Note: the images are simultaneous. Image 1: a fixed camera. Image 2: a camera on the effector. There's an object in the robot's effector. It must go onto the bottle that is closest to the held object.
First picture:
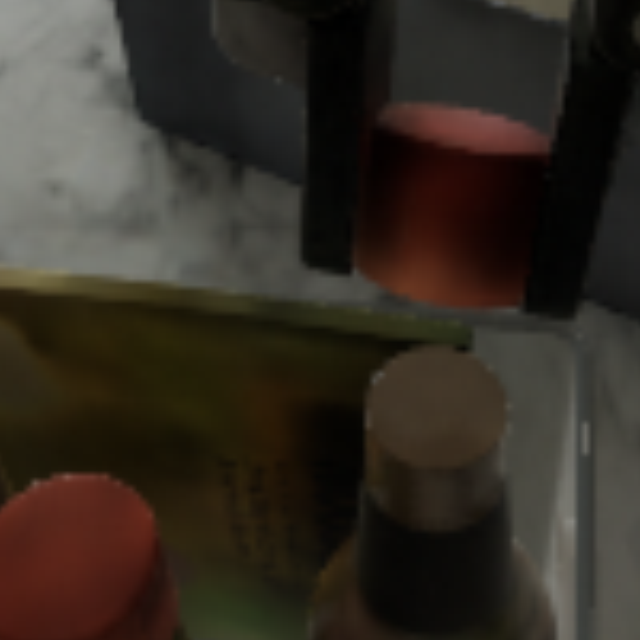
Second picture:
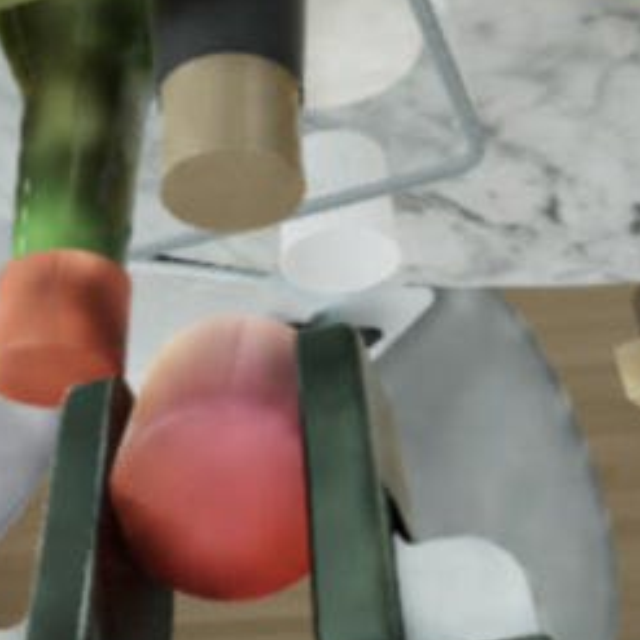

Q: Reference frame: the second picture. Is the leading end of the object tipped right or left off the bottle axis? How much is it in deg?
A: right, 5.0°

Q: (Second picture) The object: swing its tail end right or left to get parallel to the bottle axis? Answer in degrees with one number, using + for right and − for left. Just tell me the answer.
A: 5.0
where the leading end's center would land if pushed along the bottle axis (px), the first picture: (441, 405)
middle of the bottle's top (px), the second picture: (232, 192)
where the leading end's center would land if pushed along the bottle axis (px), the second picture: (237, 191)
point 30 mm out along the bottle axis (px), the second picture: (235, 391)
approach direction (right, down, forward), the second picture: [-0.03, -0.73, 0.68]
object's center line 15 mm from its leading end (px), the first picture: (463, 162)
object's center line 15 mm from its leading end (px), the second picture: (230, 483)
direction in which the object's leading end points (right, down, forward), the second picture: [0.06, -0.26, 0.96]
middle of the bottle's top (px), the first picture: (436, 405)
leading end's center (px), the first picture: (443, 270)

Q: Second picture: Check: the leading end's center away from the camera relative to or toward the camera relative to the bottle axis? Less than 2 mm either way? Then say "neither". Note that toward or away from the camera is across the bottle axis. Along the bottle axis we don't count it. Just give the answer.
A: neither
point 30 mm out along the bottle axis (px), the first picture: (438, 279)
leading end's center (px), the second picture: (241, 404)

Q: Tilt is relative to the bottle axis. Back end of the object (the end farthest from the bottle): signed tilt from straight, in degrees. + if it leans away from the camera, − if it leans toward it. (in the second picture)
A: -32.2°
